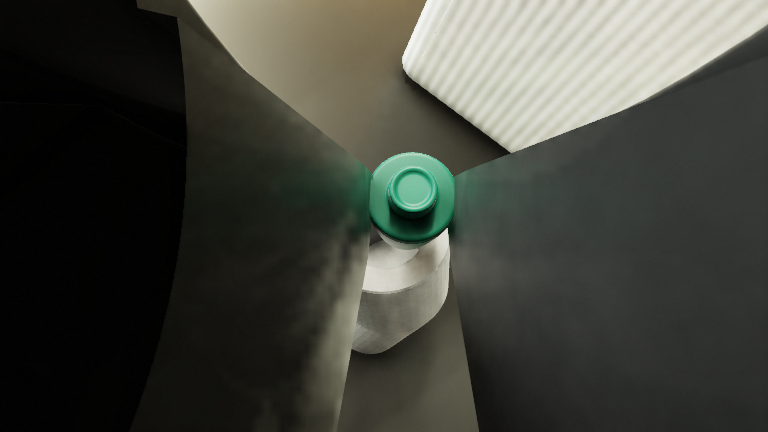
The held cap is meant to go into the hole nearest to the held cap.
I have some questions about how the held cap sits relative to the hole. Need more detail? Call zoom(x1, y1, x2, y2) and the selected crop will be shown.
zoom(240, 50, 530, 340)
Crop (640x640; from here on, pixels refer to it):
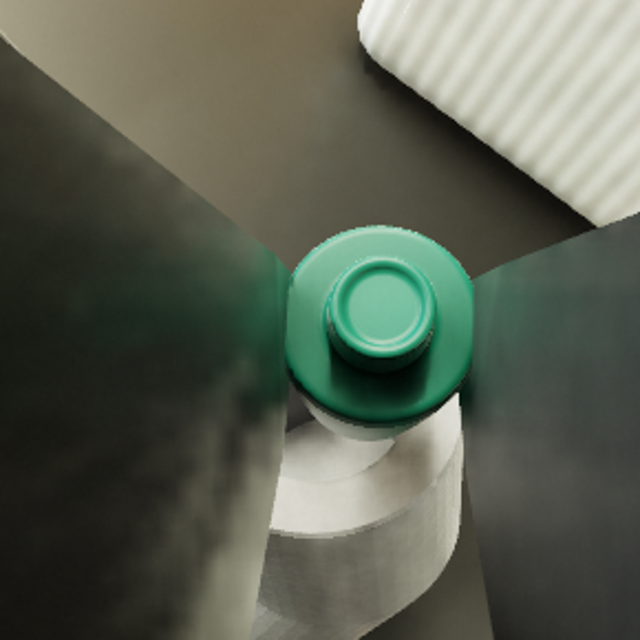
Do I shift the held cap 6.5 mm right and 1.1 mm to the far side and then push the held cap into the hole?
No. That move goes the wrong way. Tilt the held cap's tail end 26 deg to the far side, pivoting on its leading end. Move the held cap 6.5 mm left and 1.1 mm to the far side. Then slide it straight in.
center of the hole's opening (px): [320, 407]
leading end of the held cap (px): [368, 371]
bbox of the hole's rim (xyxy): [235, 340, 406, 481]
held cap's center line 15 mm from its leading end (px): [372, 340]
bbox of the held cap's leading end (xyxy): [297, 302, 439, 442]
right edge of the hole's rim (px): [405, 396]
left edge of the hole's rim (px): [234, 418]
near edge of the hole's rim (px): [328, 481]
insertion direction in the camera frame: [0.10, 0.62, 0.78]
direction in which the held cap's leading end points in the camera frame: [0.02, 0.21, 0.98]
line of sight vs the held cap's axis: 12 deg
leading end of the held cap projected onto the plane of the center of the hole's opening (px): [371, 407]
